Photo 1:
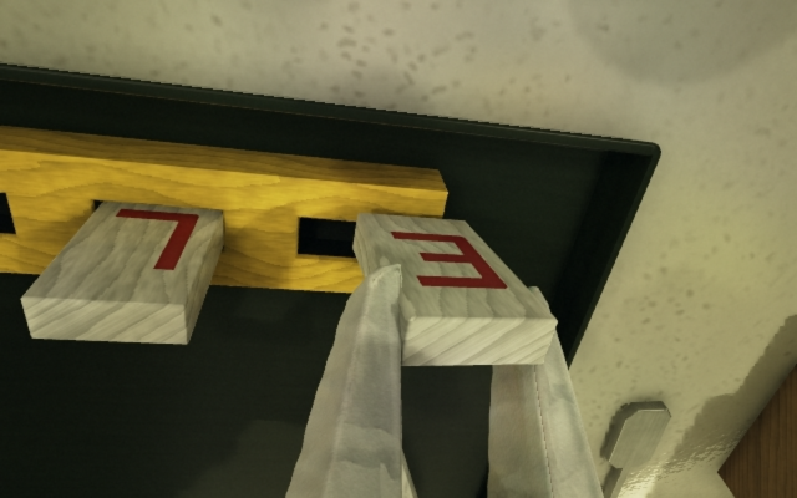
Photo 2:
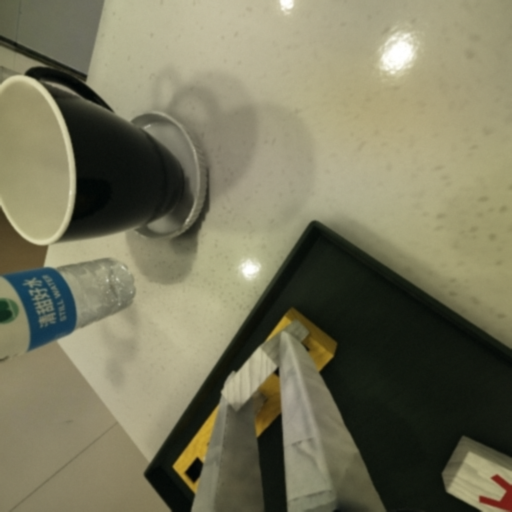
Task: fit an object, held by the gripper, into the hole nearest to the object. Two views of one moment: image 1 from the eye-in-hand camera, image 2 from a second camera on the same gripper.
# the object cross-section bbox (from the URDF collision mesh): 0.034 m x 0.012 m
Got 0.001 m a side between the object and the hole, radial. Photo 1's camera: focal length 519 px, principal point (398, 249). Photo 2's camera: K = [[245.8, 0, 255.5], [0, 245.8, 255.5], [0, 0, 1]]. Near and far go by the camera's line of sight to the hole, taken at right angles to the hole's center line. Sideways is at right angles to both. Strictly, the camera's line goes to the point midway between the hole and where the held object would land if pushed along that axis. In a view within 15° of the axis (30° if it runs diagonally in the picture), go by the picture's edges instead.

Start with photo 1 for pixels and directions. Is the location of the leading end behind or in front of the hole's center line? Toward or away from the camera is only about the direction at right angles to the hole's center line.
In front
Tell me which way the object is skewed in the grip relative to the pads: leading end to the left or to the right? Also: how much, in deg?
0°
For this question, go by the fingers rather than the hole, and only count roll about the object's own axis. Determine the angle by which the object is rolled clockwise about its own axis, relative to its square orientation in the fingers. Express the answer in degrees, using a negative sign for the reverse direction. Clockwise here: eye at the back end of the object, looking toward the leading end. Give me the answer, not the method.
-12
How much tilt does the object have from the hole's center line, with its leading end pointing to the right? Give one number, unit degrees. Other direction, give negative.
-9
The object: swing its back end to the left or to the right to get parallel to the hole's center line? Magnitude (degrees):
9° left
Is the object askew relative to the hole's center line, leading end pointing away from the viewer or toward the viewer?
Away
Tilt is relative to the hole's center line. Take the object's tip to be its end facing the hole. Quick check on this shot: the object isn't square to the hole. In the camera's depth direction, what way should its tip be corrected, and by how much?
Toward the camera, 4°
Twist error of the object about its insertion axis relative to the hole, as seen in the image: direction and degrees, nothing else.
clockwise 3°
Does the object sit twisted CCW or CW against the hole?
It sits twisted 3° CW.
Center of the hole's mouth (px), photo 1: (355, 242)
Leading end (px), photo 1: (409, 234)
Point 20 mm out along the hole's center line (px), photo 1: (358, 278)
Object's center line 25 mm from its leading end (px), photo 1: (435, 273)
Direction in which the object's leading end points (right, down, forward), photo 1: [-0.25, -0.43, 0.87]
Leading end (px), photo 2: (287, 342)
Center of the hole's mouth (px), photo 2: (287, 359)
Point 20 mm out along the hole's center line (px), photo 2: (277, 377)
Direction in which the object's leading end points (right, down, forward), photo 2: [0.45, 0.00, 0.89]
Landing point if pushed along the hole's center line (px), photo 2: (290, 338)
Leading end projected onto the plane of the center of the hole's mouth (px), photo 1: (407, 224)
